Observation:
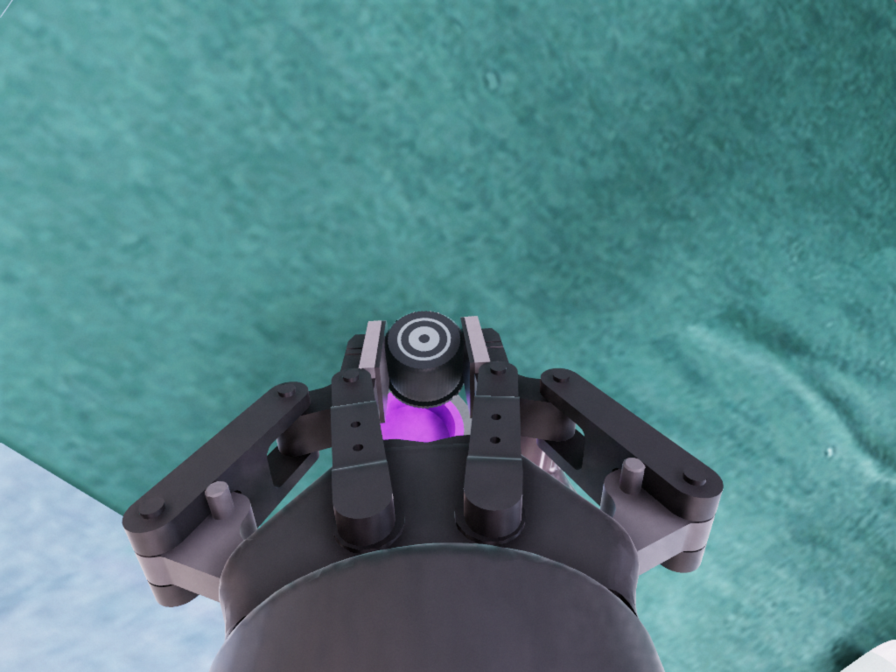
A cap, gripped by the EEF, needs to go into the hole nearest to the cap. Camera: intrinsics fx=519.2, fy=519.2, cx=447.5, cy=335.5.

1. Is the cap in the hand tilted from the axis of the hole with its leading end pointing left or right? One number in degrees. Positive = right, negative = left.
11
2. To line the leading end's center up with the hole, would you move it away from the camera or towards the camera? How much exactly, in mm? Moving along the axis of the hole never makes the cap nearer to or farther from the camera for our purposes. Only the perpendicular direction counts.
2 mm away
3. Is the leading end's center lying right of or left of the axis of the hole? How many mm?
4 mm left
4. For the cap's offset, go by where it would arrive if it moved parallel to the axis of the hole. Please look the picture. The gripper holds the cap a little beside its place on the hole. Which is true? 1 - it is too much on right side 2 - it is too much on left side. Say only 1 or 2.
2
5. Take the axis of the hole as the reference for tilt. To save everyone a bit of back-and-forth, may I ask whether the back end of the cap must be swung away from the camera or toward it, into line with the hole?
Away
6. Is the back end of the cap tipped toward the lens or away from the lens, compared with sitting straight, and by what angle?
Toward the lens, 9°
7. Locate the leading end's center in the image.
[425, 373]
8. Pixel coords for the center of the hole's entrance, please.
[419, 423]
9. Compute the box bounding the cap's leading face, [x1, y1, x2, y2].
[384, 340, 465, 408]
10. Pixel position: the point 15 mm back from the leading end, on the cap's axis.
[424, 350]
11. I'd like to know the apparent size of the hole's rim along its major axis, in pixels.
74
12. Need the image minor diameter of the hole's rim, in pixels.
62
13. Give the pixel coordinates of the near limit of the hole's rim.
[409, 454]
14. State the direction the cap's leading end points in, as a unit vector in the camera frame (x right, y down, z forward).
[-0.01, 0.61, 0.79]
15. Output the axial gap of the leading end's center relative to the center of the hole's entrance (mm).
35
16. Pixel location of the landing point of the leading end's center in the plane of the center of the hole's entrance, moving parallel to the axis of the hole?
[409, 423]
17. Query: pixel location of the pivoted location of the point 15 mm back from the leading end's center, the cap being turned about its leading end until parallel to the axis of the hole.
[433, 347]
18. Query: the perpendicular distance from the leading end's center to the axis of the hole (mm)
4
